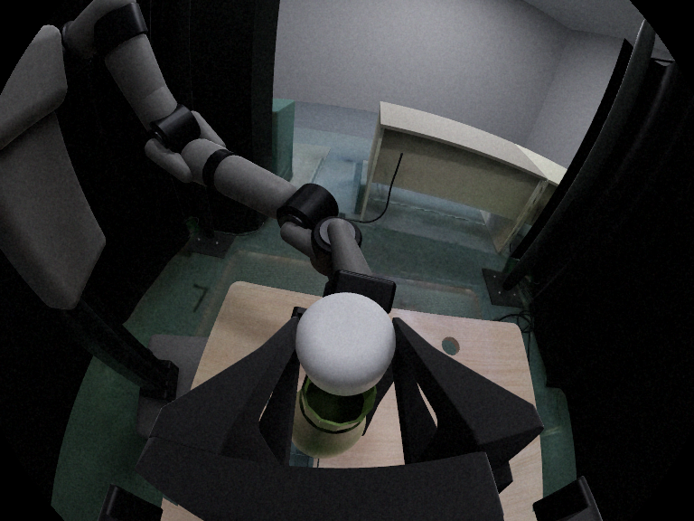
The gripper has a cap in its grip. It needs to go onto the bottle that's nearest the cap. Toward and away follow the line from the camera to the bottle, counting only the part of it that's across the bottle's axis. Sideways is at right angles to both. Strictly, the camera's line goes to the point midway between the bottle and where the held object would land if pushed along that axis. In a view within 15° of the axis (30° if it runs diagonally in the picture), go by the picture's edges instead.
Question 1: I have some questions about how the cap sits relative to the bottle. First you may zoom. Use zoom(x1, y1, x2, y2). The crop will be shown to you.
zoom(220, 220, 450, 450)
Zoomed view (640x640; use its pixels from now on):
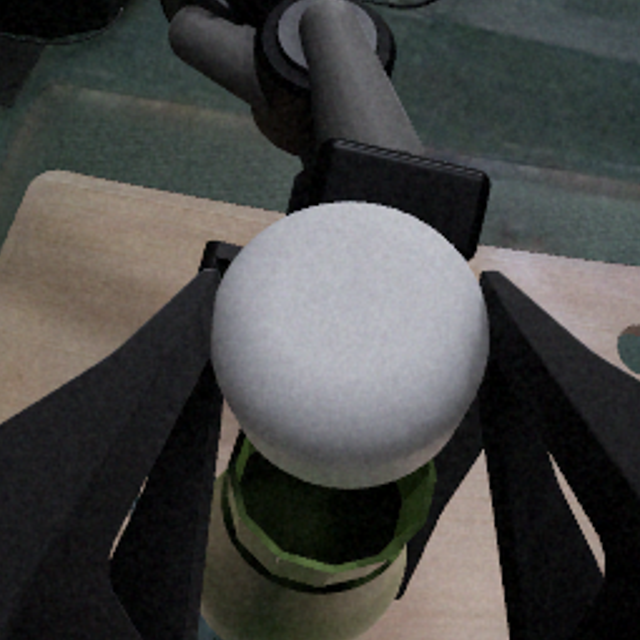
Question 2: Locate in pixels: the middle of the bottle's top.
[334, 471]
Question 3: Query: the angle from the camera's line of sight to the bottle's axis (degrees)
16
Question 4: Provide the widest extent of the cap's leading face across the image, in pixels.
243
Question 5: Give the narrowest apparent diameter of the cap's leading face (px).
226
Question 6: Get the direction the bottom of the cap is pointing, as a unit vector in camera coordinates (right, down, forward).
[-0.02, 0.61, 0.79]
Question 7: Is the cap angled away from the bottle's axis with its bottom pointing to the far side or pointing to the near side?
Far side
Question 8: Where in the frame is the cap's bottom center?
[348, 369]
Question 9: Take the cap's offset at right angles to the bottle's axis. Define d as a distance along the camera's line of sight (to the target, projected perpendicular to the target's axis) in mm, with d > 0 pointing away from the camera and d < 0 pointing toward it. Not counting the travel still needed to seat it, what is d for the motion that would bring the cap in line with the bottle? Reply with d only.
-16.1
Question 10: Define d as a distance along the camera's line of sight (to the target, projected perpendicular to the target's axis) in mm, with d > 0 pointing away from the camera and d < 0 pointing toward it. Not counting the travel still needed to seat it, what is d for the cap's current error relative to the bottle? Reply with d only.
16.1
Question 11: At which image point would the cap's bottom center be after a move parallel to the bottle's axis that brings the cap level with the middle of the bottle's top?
[342, 386]
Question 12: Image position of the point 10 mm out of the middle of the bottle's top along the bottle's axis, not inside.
[341, 457]
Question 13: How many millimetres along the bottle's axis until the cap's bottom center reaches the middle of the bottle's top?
8.8 mm
